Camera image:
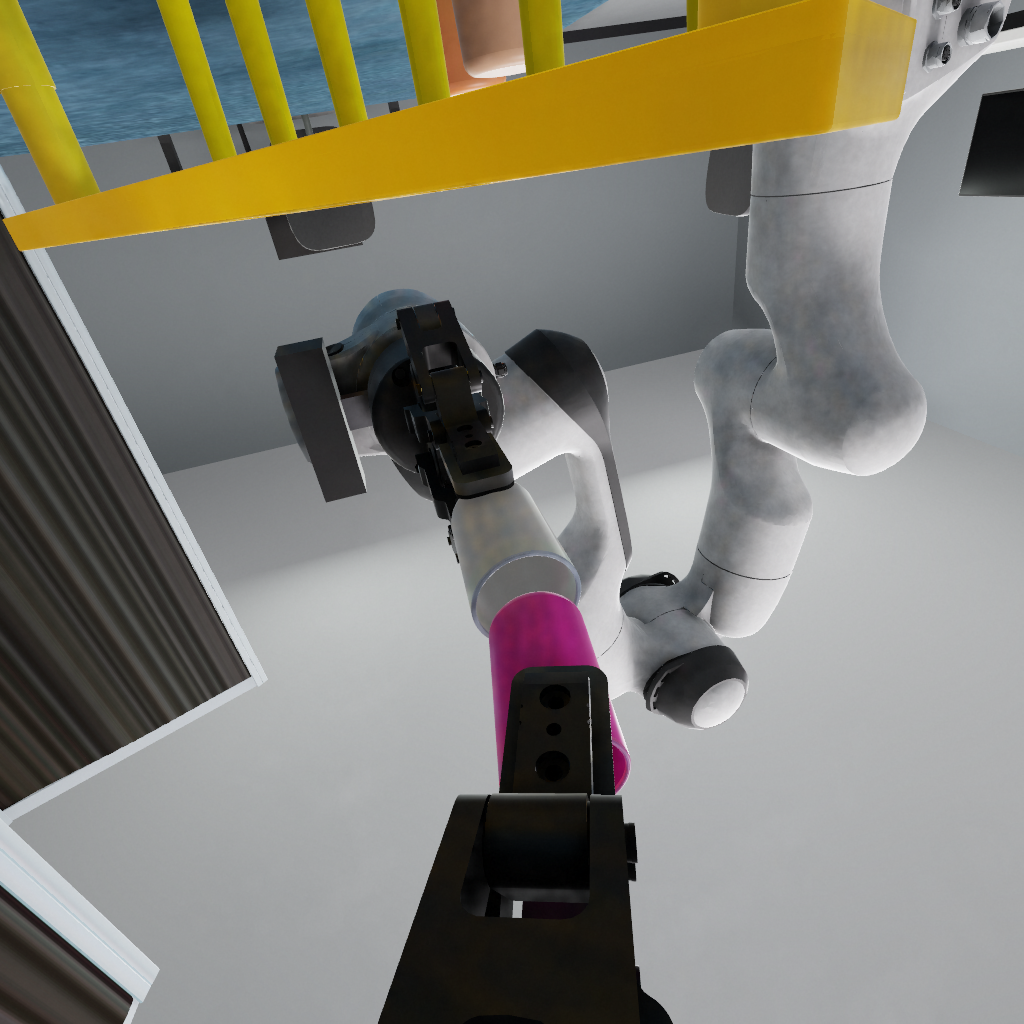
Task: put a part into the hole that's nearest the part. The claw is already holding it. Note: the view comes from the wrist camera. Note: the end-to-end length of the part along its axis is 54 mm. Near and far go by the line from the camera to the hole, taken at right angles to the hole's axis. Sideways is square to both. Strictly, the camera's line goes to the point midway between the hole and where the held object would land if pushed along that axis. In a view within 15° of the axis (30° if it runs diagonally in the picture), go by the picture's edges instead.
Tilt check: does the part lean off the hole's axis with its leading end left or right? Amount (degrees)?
7 degrees right
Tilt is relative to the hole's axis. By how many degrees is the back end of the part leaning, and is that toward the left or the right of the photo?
7°, toward the left.
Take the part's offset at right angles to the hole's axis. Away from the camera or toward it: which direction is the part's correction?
Toward the camera.
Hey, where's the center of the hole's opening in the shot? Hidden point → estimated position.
(527, 600)
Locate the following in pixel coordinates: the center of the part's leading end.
(534, 622)
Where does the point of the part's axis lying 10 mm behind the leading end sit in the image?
(540, 645)
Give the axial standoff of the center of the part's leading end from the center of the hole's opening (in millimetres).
3.2
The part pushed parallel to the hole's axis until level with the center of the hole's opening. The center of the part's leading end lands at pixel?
(531, 616)
